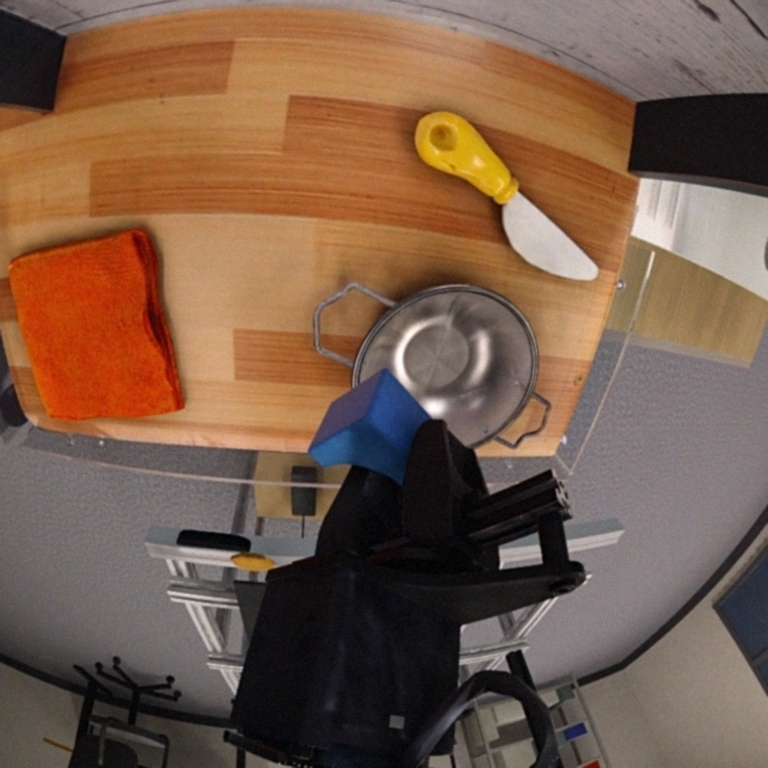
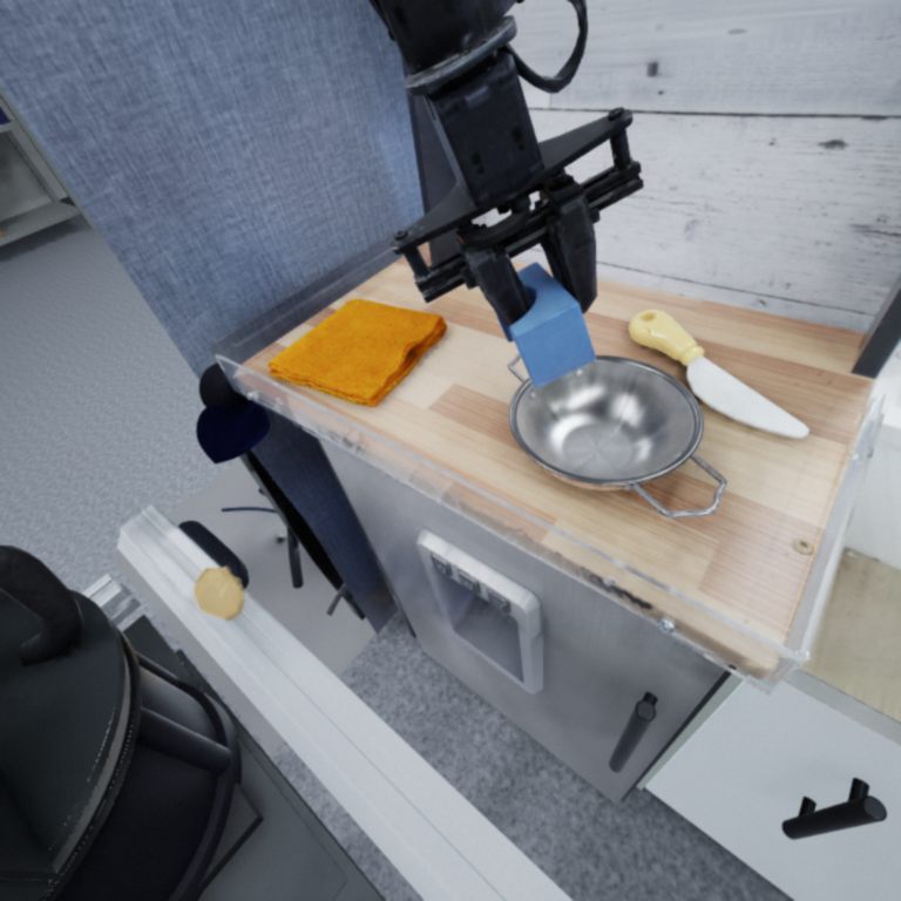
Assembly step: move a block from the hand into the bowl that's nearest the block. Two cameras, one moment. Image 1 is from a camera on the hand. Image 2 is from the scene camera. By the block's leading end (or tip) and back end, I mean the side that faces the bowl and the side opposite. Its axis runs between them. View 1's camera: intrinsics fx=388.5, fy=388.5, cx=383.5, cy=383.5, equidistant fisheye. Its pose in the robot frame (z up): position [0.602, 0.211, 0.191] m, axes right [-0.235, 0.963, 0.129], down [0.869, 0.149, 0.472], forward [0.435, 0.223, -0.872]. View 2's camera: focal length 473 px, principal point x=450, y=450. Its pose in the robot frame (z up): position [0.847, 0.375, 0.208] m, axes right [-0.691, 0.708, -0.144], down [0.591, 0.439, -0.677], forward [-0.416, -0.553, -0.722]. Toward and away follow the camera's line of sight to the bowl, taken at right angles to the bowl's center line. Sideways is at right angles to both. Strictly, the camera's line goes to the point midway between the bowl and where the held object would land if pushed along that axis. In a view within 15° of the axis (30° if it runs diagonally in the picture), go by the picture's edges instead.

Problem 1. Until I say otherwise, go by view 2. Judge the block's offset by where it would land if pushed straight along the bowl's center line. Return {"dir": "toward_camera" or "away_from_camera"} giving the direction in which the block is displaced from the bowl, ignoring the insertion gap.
{"dir": "away_from_camera"}
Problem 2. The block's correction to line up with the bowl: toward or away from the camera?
Toward
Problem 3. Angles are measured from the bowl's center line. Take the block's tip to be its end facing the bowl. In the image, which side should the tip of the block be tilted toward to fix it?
Left
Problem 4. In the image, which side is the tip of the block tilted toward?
Right
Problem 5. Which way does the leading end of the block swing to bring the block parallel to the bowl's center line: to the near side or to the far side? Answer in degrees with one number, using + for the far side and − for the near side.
1
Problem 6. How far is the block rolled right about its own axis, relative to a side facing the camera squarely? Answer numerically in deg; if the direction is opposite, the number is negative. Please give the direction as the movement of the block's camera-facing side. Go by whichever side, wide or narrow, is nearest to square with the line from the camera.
6
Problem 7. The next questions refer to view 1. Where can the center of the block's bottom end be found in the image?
x=405, y=436
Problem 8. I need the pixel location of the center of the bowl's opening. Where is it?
x=451, y=381
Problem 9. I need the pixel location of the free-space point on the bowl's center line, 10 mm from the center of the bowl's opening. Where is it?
x=457, y=391
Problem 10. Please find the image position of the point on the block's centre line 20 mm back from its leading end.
x=397, y=471
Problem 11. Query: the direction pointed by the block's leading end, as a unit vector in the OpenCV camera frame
[0.18, -0.54, 0.82]
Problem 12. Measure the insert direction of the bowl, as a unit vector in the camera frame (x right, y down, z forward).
[-0.13, -0.47, 0.87]
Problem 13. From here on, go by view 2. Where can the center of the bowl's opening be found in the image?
x=601, y=412
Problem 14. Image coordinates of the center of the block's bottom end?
x=546, y=347
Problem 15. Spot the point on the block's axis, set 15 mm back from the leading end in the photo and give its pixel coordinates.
x=536, y=321
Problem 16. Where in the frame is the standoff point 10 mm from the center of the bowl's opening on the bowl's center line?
x=603, y=397
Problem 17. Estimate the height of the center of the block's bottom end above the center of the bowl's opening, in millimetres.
36.5
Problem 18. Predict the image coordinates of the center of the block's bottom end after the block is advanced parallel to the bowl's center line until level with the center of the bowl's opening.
x=546, y=402
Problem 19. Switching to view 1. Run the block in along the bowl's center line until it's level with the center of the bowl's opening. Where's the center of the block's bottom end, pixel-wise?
x=391, y=391
